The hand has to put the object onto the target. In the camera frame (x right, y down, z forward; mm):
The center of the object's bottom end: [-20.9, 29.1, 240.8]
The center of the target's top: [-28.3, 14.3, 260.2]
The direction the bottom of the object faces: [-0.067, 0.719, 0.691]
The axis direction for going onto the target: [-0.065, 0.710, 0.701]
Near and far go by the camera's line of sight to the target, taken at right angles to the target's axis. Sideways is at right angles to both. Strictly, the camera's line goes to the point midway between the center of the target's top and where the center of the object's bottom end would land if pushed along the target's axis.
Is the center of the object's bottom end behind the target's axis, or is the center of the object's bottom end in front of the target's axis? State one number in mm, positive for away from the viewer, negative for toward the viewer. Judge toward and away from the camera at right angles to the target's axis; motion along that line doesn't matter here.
-24.7

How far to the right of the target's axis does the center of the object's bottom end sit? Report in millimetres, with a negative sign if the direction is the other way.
5.4

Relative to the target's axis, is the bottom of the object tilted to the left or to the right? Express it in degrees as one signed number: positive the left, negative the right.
0

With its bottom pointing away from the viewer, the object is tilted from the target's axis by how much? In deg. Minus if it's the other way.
-1
